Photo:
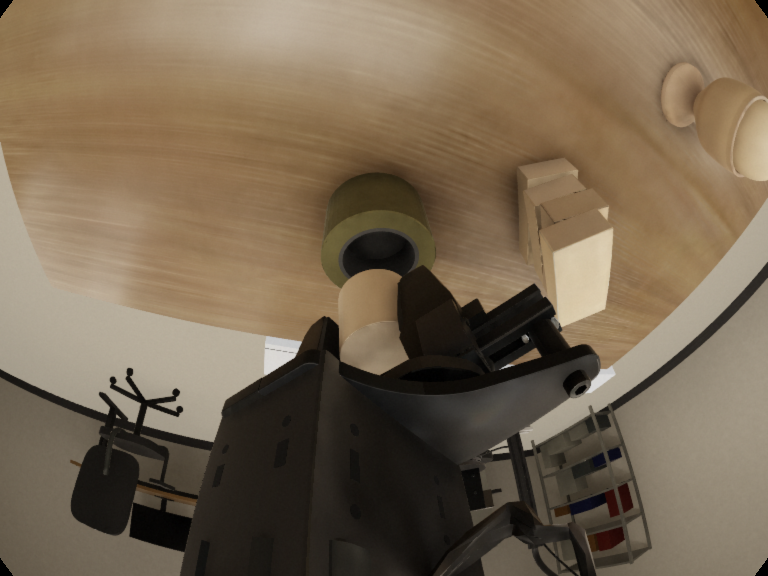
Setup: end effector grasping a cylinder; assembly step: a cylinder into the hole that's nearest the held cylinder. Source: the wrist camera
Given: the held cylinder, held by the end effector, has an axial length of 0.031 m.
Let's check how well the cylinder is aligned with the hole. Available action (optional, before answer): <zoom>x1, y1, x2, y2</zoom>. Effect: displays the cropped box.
<zoom>250, 210, 480, 440</zoom>
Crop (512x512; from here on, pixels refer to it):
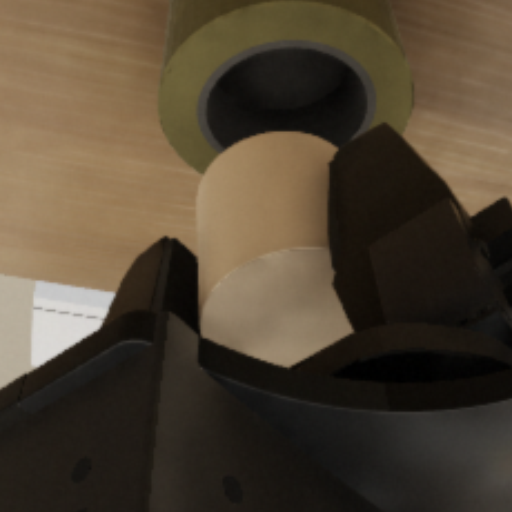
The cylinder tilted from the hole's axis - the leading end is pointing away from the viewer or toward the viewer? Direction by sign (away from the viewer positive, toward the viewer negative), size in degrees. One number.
12
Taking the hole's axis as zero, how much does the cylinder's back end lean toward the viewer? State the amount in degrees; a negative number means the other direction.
12
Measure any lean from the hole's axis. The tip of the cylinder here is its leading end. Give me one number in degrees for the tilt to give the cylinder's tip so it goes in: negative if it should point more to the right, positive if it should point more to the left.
-3°
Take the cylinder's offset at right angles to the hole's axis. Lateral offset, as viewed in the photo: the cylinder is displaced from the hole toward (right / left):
Left
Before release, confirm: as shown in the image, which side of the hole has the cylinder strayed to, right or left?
Left
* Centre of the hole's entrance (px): (286, 111)
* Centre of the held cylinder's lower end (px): (277, 197)
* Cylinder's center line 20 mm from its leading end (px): (289, 272)
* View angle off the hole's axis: 42°
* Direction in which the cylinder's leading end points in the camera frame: [-0.12, -0.57, 0.82]
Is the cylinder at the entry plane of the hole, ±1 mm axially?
No
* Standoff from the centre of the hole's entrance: 23 mm
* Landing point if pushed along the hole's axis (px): (272, 112)
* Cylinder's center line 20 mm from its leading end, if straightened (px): (283, 289)
